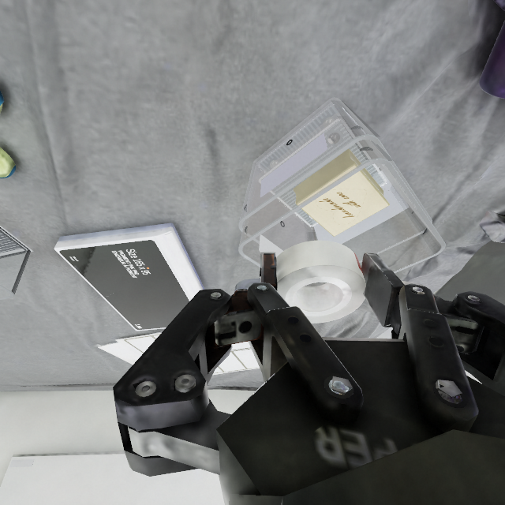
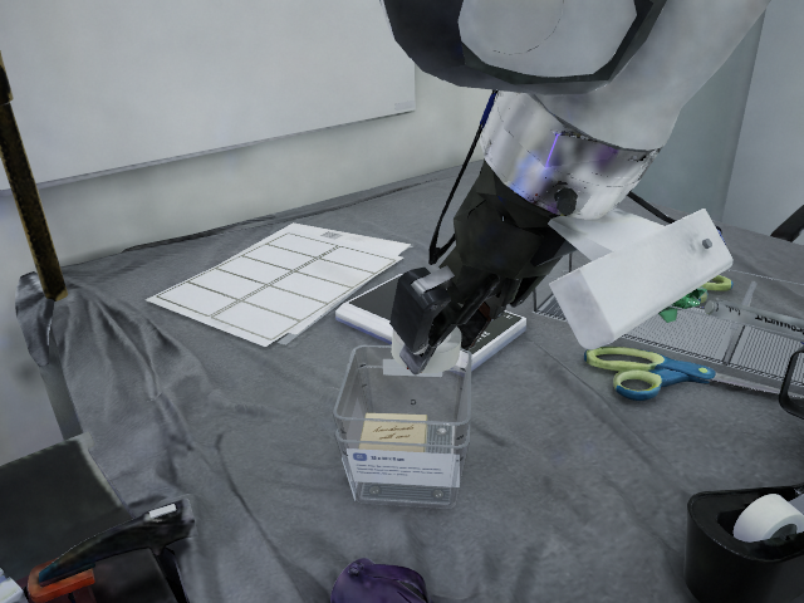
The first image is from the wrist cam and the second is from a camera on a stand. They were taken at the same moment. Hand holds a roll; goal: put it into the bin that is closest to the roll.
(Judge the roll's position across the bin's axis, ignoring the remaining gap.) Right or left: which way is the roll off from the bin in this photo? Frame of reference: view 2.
It's off to the right.

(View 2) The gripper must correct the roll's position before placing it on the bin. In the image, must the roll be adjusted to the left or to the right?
To the left

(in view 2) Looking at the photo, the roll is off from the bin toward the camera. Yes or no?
No

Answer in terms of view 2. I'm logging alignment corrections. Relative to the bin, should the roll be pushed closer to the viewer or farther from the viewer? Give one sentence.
It should be pushed closer to the viewer.

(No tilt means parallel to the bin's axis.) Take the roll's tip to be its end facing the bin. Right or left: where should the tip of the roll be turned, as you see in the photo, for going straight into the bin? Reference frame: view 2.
right

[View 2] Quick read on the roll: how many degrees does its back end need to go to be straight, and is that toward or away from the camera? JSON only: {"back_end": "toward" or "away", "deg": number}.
{"back_end": "away", "deg": 3}

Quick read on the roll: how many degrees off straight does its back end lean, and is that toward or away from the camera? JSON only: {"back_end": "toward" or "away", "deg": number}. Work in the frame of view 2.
{"back_end": "toward", "deg": 3}
